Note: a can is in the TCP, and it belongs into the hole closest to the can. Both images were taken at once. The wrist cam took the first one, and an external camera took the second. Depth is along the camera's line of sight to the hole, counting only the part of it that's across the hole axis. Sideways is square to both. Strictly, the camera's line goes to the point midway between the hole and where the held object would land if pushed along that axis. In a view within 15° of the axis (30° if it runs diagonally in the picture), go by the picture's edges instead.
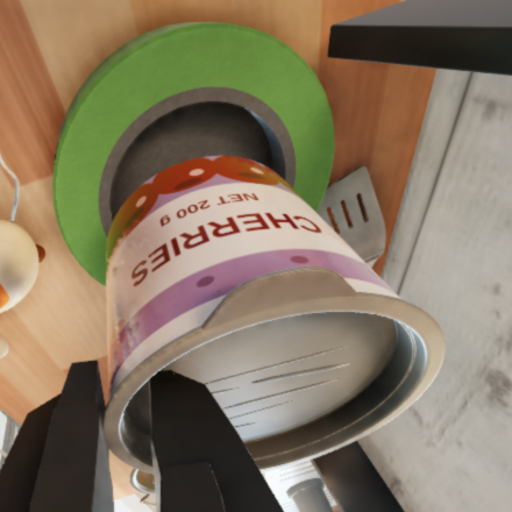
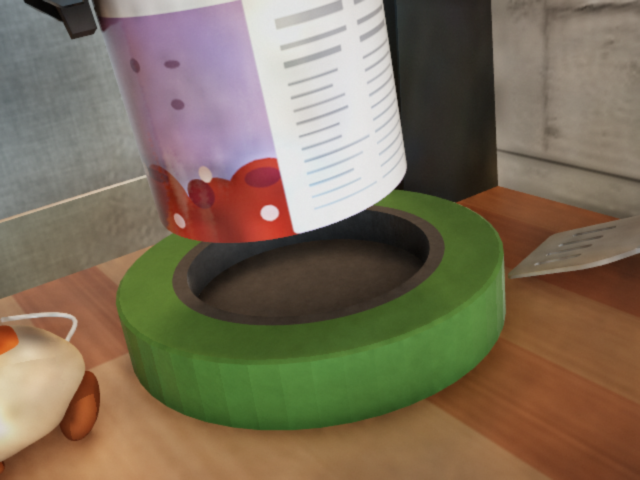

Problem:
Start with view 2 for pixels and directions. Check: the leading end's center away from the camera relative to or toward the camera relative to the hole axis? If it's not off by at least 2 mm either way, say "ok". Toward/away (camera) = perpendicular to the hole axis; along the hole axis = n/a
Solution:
Toward

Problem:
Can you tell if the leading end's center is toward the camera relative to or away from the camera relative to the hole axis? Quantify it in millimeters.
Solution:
Toward, 7.3 mm

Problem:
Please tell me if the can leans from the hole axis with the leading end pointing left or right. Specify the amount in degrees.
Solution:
Right, 4°

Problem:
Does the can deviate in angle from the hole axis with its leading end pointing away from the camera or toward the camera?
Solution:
Away

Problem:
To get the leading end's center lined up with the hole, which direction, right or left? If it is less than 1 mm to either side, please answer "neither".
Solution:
Right

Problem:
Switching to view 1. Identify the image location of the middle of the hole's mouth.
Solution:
(200, 201)

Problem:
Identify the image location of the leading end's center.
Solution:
(204, 253)

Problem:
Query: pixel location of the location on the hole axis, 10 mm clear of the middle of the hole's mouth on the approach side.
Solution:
(208, 214)

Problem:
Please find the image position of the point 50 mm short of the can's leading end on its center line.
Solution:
(260, 396)

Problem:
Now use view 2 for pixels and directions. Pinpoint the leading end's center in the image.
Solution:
(282, 183)

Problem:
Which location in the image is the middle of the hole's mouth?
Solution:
(307, 254)

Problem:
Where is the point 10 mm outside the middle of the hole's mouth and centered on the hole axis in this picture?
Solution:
(302, 221)

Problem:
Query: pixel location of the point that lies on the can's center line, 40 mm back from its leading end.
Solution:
(244, 21)

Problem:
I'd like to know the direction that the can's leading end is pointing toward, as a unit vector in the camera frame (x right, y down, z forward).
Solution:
[0.19, 0.88, 0.44]

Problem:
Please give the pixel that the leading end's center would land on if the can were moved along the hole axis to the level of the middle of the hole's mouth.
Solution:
(295, 268)

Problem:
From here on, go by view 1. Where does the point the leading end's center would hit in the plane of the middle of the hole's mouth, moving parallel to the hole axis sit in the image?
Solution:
(184, 218)

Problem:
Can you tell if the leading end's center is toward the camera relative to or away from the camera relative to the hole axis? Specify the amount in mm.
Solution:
Away, 2.3 mm

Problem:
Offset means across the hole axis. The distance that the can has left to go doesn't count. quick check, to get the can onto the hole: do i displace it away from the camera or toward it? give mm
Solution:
toward the camera, 2.3 mm
